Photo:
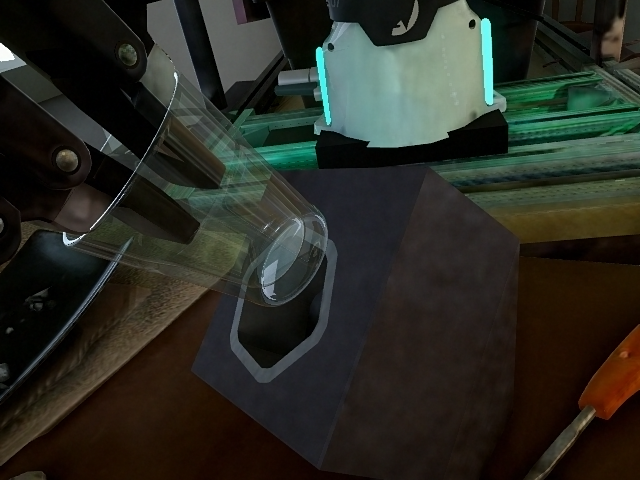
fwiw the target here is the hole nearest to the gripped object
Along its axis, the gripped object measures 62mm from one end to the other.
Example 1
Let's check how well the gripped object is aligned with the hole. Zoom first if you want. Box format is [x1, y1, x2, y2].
[40, 60, 430, 450]
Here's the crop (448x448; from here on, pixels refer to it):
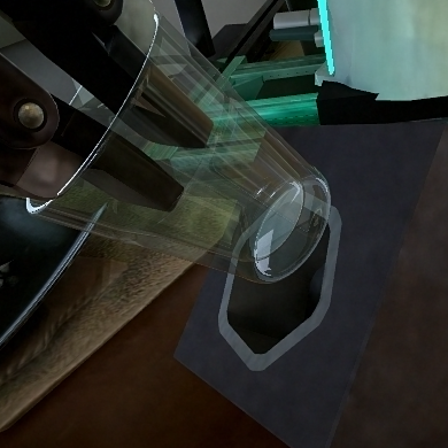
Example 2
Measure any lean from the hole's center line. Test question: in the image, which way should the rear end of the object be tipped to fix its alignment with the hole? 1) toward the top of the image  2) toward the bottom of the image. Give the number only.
2
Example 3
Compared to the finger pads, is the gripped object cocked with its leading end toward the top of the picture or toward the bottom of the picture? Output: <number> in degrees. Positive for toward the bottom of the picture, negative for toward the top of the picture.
0
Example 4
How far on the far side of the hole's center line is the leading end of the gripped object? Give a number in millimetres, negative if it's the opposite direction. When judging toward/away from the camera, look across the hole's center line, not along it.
-0.7
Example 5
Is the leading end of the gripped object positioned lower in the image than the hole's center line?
no
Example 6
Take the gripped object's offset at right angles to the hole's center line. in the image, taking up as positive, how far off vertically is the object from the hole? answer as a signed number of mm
+13.7 mm
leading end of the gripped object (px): (288, 227)
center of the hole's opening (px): (275, 273)
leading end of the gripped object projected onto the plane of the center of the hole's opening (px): (295, 230)
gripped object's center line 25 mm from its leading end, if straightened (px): (217, 193)
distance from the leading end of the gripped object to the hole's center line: 13.7 mm
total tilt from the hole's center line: 5°
